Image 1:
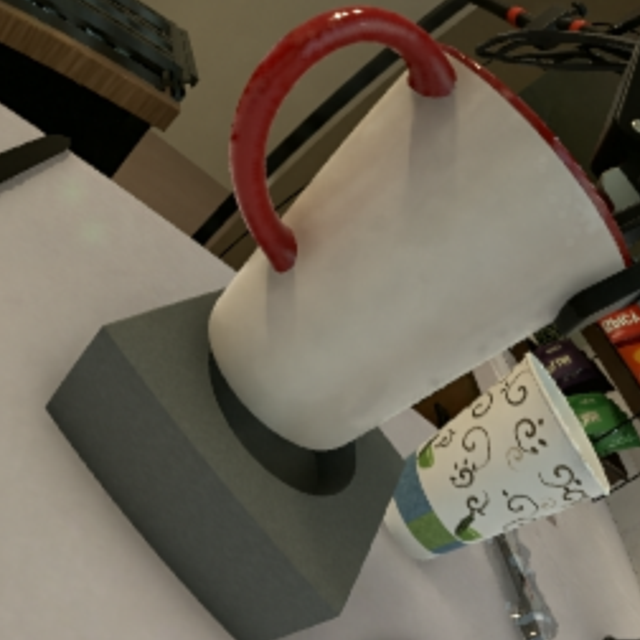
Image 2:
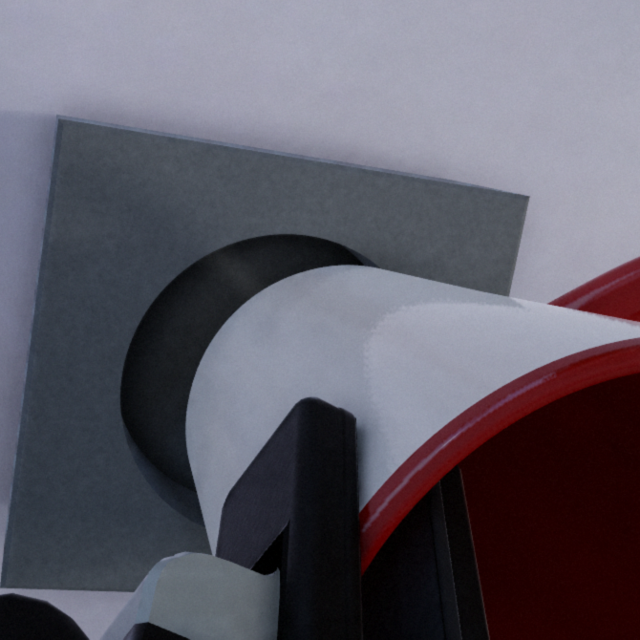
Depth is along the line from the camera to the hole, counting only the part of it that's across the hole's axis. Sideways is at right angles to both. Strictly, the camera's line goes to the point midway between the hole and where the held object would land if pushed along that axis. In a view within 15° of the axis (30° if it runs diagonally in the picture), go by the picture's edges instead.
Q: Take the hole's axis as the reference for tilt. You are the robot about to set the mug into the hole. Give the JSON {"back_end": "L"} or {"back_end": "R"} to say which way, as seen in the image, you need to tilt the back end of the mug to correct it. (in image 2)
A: {"back_end": "L"}

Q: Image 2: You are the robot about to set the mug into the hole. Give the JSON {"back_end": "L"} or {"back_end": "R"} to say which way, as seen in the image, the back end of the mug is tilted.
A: {"back_end": "R"}

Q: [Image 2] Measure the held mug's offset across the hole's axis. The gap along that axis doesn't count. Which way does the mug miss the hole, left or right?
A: right

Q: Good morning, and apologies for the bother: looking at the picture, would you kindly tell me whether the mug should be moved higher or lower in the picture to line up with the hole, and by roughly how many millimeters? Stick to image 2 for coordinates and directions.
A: Higher, by 3.6 mm
